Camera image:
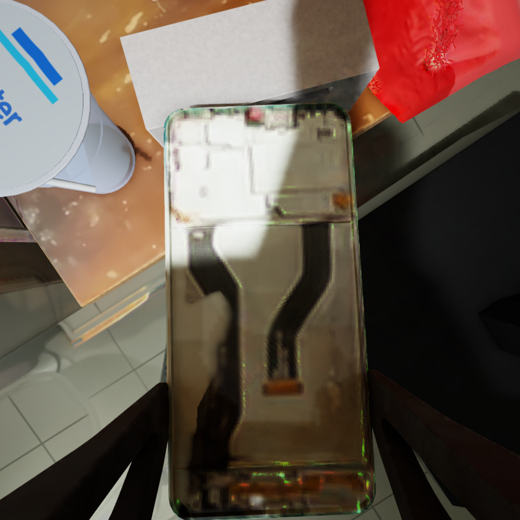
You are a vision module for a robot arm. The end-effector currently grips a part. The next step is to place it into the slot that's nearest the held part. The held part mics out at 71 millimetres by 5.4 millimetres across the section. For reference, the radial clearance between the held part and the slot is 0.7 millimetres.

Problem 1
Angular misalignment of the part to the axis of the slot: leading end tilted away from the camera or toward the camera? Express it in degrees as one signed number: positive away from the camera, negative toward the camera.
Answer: 9
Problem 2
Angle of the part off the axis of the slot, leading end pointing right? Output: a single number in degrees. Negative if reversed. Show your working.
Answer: Leading end at [256, 108]
50 mm back along its center line: [261, 235]
If it were straight, that would be at [290, 233]
The difference has a component of 27.0 px left
At about 2.6 px/mm, that's 27.0 / 2.6 = 10.4 mm
Its back end leans asin(10.4 / 50) = 12° that way, so its leading end points right
Final answer: 12
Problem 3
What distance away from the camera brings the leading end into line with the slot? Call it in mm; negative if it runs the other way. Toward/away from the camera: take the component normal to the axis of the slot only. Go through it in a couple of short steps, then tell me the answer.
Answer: Leading end at [256, 108], slot at [256, 109]
Gap along the axis ≈ 9.0 mm
Pushed straight in, it lands at [250, 85]
Its miss has a component of 25.2 px toward the camera
Scale that way ≈ 1.14 px/mm
Offset = 25.2 / 1.14 = 22.1 mm
Final answer: 22.1
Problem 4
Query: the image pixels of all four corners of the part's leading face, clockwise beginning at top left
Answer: [171, 107], [340, 100], [336, 109], [176, 115]
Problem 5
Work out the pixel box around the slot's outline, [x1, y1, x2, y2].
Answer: [178, 86, 333, 132]
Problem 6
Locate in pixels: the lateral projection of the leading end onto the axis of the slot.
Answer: [261, 129]
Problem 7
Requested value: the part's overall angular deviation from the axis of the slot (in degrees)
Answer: 15°
